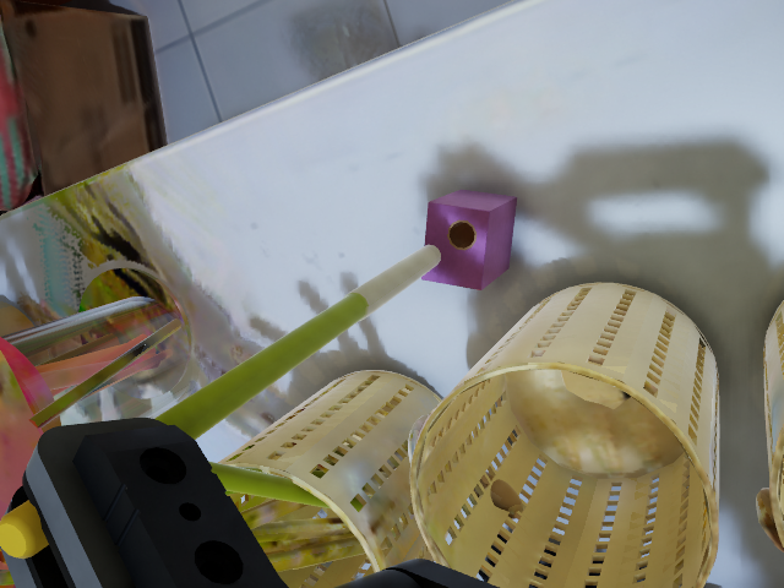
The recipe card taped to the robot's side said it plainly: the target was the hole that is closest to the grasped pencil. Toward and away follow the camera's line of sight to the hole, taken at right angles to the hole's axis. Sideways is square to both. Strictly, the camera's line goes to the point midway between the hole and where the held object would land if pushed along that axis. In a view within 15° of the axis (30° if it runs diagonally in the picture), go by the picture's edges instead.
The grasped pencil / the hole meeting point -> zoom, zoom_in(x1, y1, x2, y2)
zoom_in(380, 190, 510, 320)
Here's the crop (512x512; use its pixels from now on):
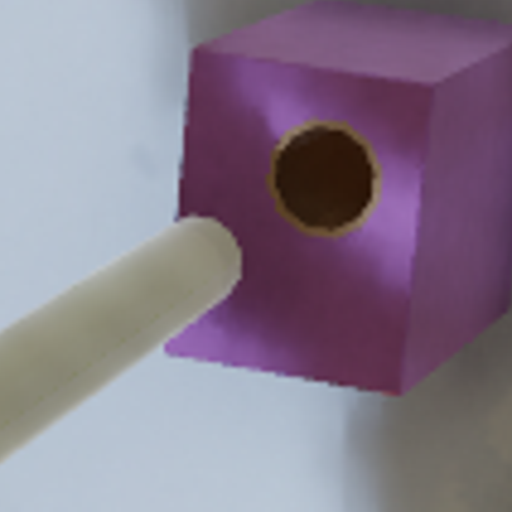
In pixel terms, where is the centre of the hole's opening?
[324, 178]
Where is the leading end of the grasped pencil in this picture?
[205, 256]
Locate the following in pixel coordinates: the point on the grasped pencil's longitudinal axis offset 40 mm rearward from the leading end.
[28, 376]
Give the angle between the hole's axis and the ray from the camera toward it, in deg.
20 degrees
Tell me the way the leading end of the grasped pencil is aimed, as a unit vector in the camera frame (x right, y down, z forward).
[0.36, -0.26, 0.90]
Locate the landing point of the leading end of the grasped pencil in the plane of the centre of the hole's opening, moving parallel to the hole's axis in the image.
[284, 212]
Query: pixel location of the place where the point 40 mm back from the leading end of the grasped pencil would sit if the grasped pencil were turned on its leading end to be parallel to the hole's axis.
[14, 362]
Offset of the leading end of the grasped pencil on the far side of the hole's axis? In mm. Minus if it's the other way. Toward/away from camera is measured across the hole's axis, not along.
4.8
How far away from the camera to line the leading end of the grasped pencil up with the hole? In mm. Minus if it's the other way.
-4.8
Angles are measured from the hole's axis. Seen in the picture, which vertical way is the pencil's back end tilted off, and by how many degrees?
Down, 2°
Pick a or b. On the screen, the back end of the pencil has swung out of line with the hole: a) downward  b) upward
a
